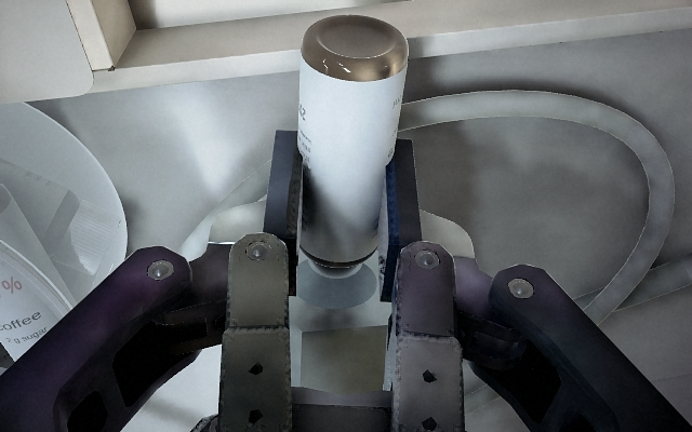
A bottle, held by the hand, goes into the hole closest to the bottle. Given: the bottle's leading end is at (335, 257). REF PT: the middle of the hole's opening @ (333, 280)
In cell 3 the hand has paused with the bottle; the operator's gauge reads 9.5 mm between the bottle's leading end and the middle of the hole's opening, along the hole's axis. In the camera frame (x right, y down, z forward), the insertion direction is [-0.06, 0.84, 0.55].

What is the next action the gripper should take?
Swing the bottle's rear end 10° away from the viewer, pivoting on its leading end. Move the bottle 1.5 mm away from the viewer. Then push it straight in.
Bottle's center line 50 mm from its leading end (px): (348, 113)
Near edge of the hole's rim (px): (331, 309)
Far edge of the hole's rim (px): (335, 254)
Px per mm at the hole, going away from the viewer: 2.1
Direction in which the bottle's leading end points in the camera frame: [-0.07, 0.73, 0.68]
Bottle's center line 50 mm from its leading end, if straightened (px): (345, 95)
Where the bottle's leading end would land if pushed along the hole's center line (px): (333, 283)
